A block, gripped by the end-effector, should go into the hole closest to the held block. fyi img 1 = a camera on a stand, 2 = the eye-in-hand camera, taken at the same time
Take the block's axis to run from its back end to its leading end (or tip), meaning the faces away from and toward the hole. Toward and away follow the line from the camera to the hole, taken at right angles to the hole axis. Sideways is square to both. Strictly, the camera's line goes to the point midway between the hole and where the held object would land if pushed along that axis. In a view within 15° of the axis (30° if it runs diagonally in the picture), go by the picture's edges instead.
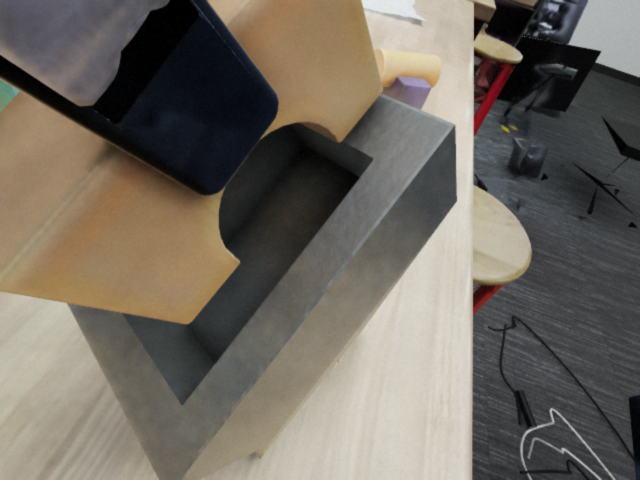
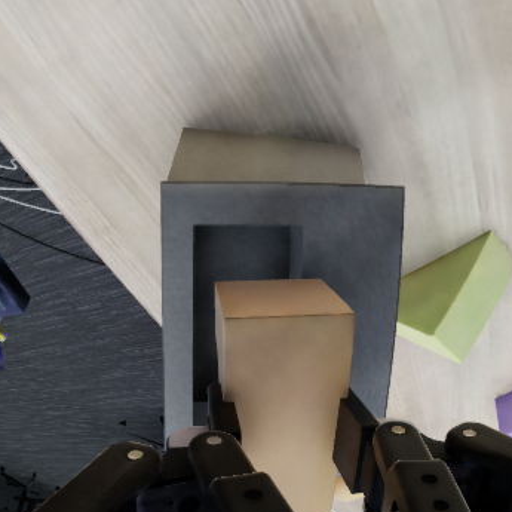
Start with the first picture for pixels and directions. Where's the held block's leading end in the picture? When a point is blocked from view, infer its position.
x=245, y=172
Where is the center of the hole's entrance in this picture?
x=232, y=239
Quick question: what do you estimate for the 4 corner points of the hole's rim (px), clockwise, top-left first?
x=273, y=103, x=374, y=158, x=182, y=407, x=117, y=305
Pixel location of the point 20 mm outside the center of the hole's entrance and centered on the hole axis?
x=177, y=213
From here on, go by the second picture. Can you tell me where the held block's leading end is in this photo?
x=265, y=377
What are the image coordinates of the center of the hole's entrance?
x=246, y=330
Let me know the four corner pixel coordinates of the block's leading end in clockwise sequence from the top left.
x=213, y=280, x=320, y=277, x=306, y=457, x=214, y=463
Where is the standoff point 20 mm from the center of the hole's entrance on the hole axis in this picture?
x=252, y=348
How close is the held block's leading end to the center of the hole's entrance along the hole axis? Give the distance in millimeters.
4.5 mm
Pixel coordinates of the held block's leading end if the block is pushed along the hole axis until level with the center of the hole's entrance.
x=263, y=373
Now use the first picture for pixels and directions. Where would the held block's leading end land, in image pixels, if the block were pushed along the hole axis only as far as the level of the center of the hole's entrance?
x=254, y=179
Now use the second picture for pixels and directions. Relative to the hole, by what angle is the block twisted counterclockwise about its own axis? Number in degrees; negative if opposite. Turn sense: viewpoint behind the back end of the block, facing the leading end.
1
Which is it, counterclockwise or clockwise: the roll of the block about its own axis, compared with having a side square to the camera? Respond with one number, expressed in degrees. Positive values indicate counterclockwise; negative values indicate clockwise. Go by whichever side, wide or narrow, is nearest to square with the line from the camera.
-19
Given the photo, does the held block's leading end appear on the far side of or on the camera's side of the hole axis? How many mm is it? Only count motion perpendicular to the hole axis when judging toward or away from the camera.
far side, 18.1 mm
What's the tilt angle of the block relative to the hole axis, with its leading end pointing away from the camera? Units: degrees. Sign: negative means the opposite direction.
-5
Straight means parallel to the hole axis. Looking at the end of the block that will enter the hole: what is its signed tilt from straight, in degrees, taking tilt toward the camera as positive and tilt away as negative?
5°
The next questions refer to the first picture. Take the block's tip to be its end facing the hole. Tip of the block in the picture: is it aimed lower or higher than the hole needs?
lower
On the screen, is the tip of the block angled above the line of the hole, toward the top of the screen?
No
